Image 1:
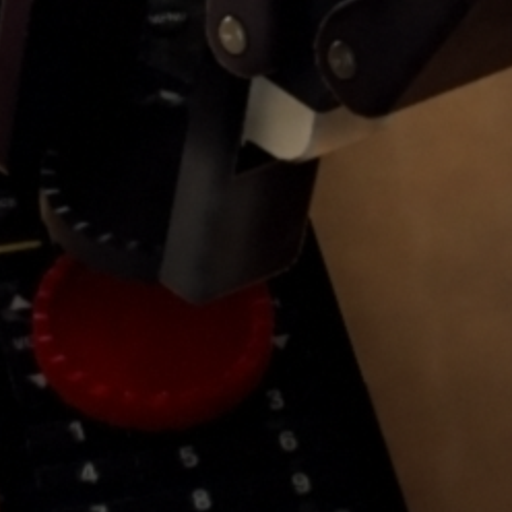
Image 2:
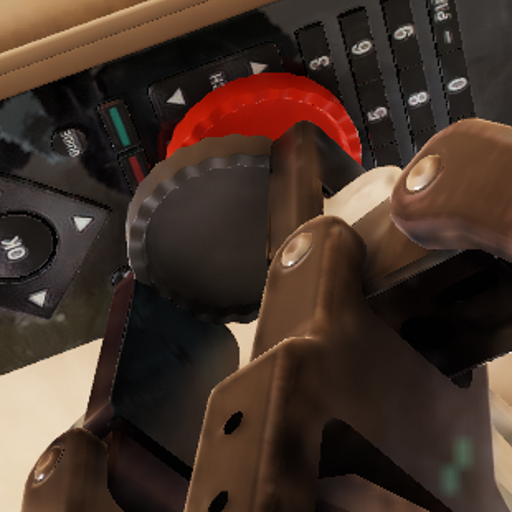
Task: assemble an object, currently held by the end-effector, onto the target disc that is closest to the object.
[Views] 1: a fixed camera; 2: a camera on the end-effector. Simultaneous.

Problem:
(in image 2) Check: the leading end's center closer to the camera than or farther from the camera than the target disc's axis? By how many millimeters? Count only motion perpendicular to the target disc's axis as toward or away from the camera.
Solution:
3 mm closer

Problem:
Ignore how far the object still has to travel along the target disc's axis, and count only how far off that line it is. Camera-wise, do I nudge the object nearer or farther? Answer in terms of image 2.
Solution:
farther
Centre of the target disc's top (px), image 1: (153, 312)
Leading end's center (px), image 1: (161, 207)
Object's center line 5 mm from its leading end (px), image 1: (161, 179)
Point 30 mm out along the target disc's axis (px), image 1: (158, 163)
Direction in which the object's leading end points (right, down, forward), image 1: [-0.03, 0.73, 0.68]
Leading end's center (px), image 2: (231, 220)
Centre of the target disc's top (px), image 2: (268, 175)
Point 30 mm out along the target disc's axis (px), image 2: (321, 288)
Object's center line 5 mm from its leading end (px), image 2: (235, 239)
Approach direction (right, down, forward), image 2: [-0.23, -0.50, 0.83]
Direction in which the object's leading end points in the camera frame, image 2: [-0.12, -0.53, 0.84]
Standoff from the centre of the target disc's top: 11 mm
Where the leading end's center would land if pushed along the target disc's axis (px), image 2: (215, 180)
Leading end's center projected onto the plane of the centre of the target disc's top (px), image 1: (159, 262)

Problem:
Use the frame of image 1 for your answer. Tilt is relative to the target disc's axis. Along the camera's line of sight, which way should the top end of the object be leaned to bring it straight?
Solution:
Toward the camera

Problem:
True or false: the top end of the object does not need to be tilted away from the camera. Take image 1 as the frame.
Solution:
True

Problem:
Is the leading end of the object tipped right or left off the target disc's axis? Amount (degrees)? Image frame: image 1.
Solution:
0.8° right
